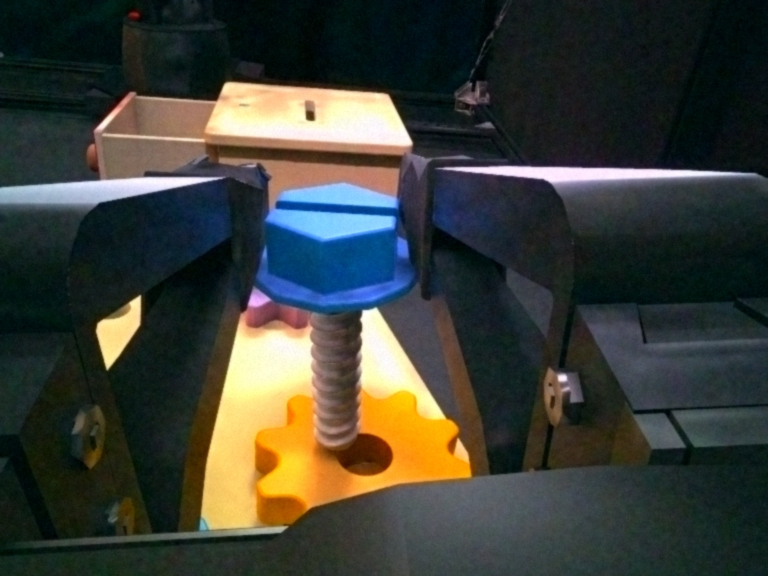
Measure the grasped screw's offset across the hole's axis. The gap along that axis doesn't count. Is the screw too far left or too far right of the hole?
left
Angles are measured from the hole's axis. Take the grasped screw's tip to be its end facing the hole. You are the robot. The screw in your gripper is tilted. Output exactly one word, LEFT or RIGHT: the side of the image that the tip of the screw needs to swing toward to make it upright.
LEFT
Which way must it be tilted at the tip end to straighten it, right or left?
left
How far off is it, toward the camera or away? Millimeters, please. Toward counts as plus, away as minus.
-2.3 mm
